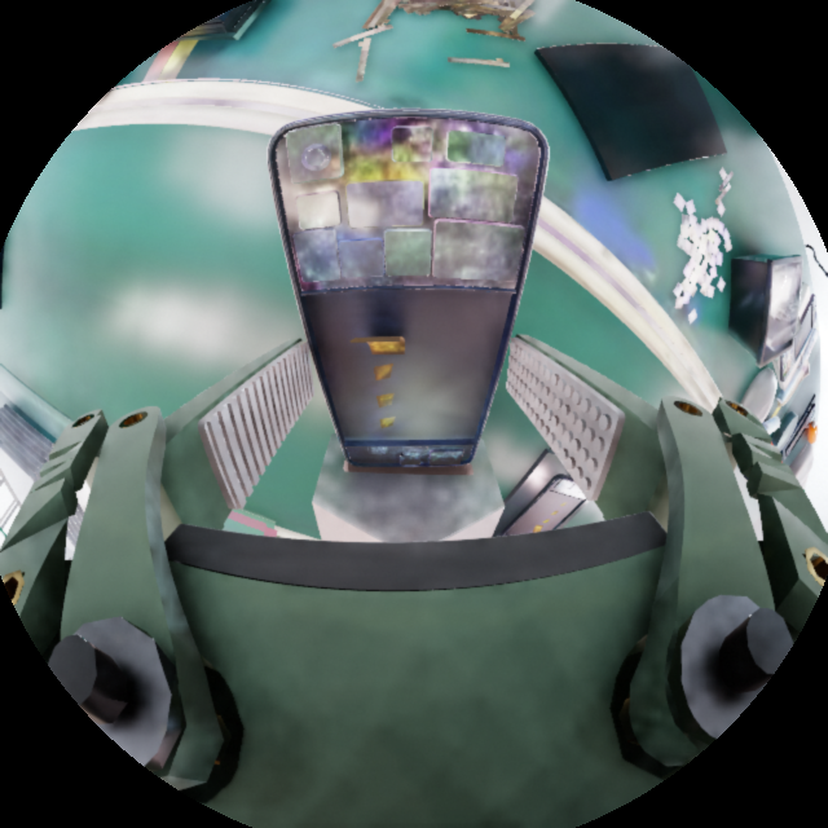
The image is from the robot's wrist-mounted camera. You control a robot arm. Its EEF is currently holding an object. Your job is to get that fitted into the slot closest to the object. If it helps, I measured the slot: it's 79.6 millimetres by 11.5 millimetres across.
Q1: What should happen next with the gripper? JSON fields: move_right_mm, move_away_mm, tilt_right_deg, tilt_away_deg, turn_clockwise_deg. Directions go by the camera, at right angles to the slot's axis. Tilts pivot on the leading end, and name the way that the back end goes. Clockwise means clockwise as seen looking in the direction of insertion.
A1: {"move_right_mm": -0.3, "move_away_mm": -0.2, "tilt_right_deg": 3, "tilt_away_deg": 19, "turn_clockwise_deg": 0}
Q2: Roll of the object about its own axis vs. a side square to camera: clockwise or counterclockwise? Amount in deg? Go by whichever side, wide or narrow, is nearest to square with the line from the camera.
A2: 0°
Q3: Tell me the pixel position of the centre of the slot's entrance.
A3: [409, 467]
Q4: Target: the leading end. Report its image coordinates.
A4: [409, 462]
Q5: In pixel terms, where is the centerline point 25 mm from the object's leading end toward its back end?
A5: [409, 440]
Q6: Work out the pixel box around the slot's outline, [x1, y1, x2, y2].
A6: [342, 458, 474, 475]
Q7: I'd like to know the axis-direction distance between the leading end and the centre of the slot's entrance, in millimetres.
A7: 4
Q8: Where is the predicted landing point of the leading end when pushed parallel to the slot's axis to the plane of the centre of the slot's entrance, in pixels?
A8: [409, 467]
